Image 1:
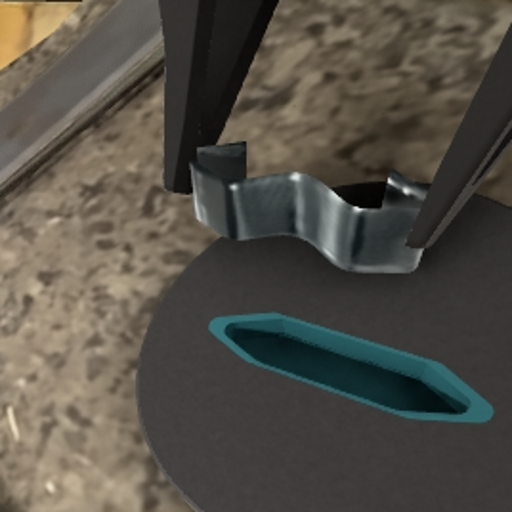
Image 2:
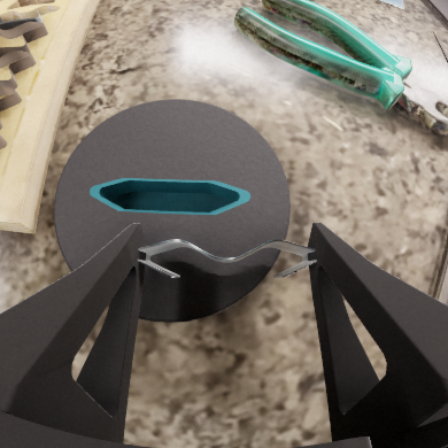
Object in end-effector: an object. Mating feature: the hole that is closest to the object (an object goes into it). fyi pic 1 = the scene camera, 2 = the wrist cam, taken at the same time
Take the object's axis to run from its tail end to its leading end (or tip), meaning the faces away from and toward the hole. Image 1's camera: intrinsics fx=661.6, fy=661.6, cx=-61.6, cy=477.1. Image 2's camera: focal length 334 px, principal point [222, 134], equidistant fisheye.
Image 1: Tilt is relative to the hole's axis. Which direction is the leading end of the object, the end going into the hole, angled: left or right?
left

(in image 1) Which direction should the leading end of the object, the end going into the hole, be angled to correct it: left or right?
right

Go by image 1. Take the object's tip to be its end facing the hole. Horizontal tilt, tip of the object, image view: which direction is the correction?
Right

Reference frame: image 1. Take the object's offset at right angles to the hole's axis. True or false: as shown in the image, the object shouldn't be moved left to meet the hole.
True

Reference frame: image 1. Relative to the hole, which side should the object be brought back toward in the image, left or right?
Right

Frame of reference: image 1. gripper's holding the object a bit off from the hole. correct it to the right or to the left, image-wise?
to the right

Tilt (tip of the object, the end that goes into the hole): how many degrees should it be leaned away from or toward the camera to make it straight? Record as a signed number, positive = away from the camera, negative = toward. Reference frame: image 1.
7°

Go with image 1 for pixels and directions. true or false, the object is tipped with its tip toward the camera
true

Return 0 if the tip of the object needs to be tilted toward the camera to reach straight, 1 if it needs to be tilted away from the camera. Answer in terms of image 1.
1

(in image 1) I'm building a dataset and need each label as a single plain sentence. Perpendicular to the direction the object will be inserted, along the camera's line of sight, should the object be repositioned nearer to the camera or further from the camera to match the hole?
It should be repositioned nearer to the camera.

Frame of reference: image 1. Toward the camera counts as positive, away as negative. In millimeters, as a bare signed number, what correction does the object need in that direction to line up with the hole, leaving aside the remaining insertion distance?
37.3
